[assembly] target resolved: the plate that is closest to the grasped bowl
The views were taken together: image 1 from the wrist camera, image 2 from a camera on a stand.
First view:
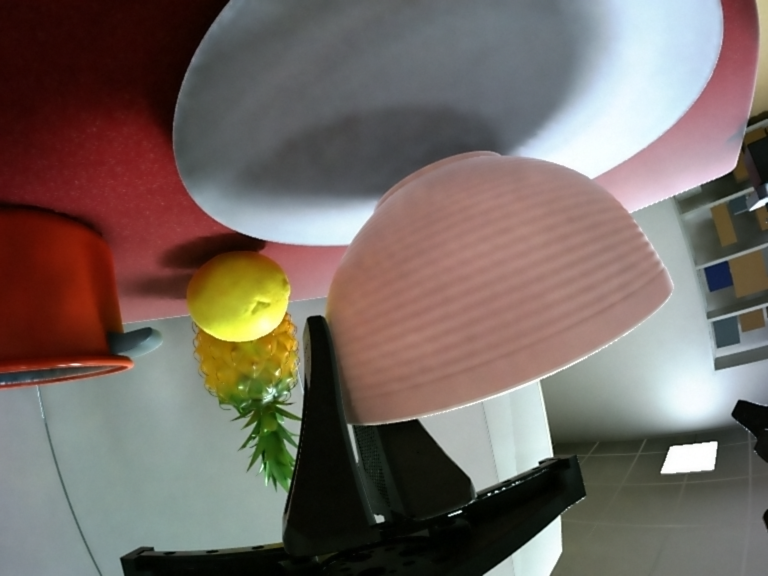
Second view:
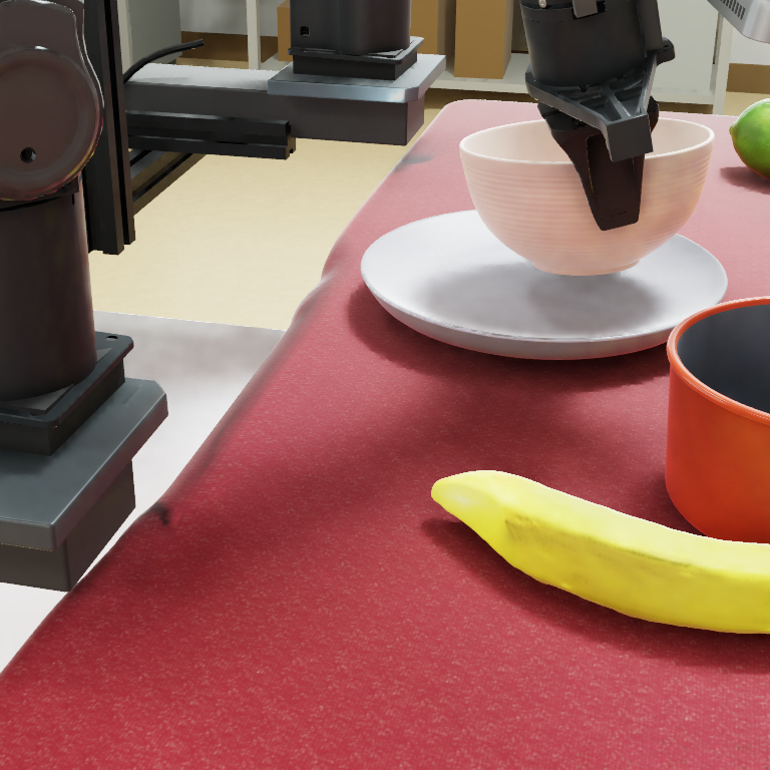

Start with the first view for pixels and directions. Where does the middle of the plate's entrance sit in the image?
(477,153)

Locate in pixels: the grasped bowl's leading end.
(440,190)

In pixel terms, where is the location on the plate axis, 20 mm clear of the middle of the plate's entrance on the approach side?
(493,198)

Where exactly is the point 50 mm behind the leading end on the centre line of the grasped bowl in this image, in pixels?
(486,293)

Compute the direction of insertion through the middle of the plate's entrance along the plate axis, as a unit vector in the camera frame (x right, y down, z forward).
[-0.24, -0.96, 0.14]

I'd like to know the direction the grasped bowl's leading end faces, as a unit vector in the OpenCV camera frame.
[-0.36, -0.92, 0.17]

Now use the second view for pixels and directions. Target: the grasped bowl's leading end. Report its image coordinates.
(586,261)

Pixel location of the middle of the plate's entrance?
(541,265)

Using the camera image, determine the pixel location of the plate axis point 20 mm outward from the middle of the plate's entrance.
(543,234)

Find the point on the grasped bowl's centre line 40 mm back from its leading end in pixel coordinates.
(584,196)

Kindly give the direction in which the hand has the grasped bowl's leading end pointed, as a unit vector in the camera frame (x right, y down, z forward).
[0.08, 0.94, 0.34]

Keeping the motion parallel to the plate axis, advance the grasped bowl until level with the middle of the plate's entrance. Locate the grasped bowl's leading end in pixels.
(585,268)

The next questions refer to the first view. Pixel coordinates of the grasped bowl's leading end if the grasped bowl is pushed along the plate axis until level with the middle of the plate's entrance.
(437,182)

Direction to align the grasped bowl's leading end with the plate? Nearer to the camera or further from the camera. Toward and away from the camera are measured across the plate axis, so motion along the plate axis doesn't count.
Nearer

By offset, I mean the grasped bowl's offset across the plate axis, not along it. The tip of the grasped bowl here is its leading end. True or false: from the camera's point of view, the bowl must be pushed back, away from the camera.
False

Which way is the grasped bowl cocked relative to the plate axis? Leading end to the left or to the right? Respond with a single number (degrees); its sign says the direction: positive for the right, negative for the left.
-8
